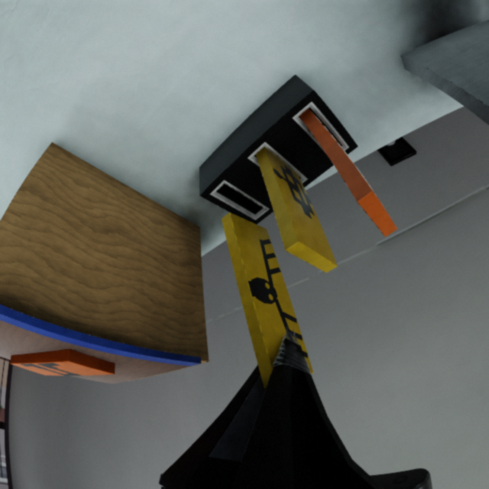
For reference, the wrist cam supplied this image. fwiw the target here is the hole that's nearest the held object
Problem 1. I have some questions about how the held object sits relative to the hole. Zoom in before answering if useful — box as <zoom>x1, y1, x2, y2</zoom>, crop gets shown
<zoom>120, 140, 340, 360</zoom>
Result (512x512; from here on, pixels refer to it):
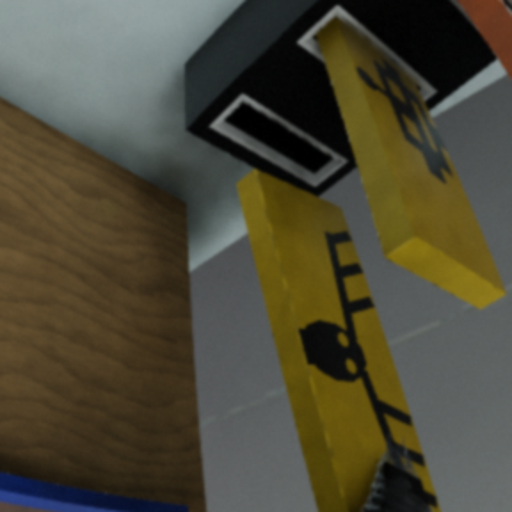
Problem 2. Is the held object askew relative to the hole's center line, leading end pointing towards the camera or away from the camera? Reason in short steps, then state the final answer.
If it were straight, the held object would be seen about 49° from end-on
It's seen about 56° from end-on
Its rear end leans 56 - 49 = 7° away from the camera, so its leading end points towards the camera
Final answer: Towards
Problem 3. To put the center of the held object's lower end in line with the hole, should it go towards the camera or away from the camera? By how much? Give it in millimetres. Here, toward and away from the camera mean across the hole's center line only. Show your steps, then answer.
Leading end at [291, 195], hole at [282, 144]
Gap along the axis ≈ 19.7 mm
Pushed straight in, it lands at [281, 144]
Its miss has a component of 0.2 px away from the camera
Scale that way ≈ 2.57 px/mm
Offset = 0.2 / 2.57 = 0.1 mm
Final answer: Towards, 0.1 mm
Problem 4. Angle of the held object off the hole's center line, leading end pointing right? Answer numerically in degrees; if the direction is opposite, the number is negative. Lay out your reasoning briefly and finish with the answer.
Leading end at [291, 195]
50 mm back along its center line: [345, 376]
If it were straight, that would be at [325, 371]
The difference has a component of 19.4 px right
At about 4.63 px/mm, that's 19.4 / 4.63 = 4.2 mm
Its rear end leans asin(4.2 / 50) = 5° that way, so its leading end points left
Final answer: -5
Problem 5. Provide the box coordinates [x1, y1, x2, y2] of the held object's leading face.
[234, 167, 341, 220]
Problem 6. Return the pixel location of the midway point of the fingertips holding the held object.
[377, 480]
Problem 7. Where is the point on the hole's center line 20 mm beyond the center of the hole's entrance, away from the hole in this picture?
[292, 196]
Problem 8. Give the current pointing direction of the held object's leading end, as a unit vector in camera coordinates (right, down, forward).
[-0.24, -0.83, 0.50]
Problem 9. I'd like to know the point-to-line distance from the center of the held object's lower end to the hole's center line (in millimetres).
0.1 mm
